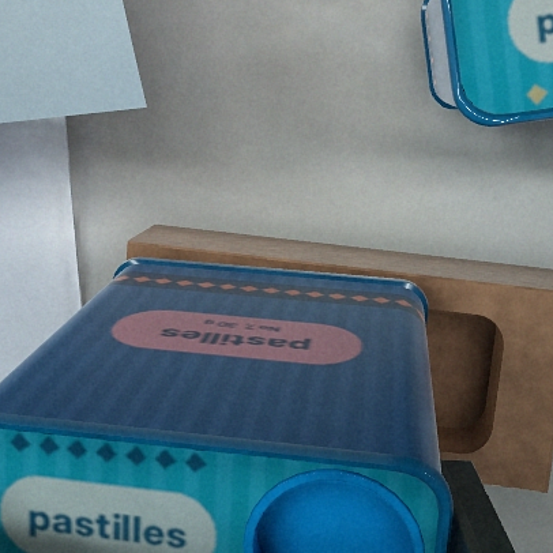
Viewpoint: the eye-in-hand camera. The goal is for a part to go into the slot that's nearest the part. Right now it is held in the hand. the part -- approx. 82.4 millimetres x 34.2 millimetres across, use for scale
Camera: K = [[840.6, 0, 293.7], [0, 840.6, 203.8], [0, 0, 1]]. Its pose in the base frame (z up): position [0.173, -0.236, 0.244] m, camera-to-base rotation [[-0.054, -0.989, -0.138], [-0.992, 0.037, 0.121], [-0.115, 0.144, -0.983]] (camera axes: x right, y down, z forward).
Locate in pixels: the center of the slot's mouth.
(333, 368)
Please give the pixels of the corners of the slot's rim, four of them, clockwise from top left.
(180, 279), (507, 318), (488, 457), (171, 414)
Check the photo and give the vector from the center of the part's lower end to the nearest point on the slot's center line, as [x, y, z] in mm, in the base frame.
[-12.3, -16.8, 0.0]
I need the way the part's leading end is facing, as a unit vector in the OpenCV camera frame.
[0.11, -0.21, 0.97]
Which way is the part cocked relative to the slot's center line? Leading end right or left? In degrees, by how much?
1° left
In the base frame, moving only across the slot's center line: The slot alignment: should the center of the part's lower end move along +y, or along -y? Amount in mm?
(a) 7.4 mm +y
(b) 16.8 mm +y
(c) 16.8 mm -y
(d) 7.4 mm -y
c
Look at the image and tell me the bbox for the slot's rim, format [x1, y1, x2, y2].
[171, 279, 507, 457]
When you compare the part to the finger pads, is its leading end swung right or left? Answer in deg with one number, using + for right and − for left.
7
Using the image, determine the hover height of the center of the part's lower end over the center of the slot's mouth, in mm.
4.5
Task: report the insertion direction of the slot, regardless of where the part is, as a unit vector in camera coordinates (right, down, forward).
[0.11, -0.14, 0.98]
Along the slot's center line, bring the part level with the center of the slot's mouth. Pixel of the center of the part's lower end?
(269, 324)
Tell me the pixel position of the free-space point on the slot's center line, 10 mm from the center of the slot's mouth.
(331, 381)
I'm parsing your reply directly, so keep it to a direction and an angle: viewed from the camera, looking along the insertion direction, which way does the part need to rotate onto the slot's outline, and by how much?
clockwise 2°
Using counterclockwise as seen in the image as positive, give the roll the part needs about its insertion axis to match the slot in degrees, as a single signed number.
-2
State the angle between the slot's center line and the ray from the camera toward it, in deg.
20
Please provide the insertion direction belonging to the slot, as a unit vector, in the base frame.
[0.00, 0.00, -1.00]
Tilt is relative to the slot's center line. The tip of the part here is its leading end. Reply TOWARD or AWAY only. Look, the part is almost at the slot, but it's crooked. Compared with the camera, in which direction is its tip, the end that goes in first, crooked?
TOWARD
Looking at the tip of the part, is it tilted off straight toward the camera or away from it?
Toward
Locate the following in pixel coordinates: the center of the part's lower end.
(266, 329)
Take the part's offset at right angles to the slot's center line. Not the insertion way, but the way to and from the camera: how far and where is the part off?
5.4 mm too close to the camera
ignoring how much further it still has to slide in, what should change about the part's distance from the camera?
make it farther
